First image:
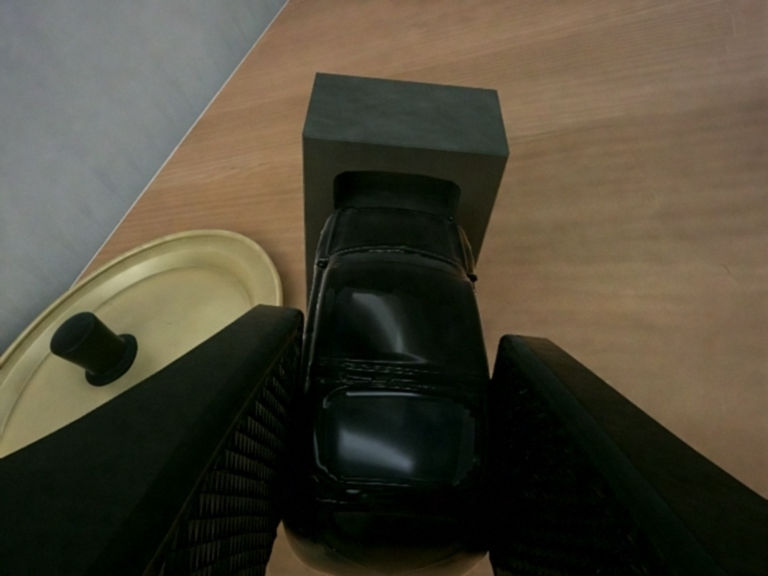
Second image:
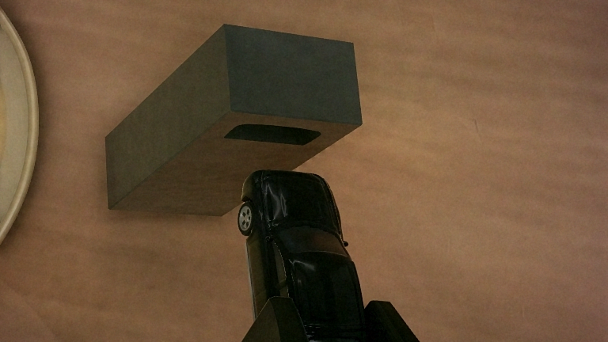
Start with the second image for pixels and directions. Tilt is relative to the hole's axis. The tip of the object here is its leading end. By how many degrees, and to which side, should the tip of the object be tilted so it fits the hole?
3° to the right

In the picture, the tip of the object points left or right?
left

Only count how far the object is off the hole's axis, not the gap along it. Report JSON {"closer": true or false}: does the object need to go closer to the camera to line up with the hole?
{"closer": false}

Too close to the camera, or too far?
Too close.

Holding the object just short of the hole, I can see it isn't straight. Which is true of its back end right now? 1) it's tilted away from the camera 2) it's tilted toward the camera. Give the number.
2

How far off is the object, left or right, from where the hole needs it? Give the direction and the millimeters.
2.0 mm right

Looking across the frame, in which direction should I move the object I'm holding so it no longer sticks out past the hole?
To the left.

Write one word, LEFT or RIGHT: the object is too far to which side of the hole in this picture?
RIGHT
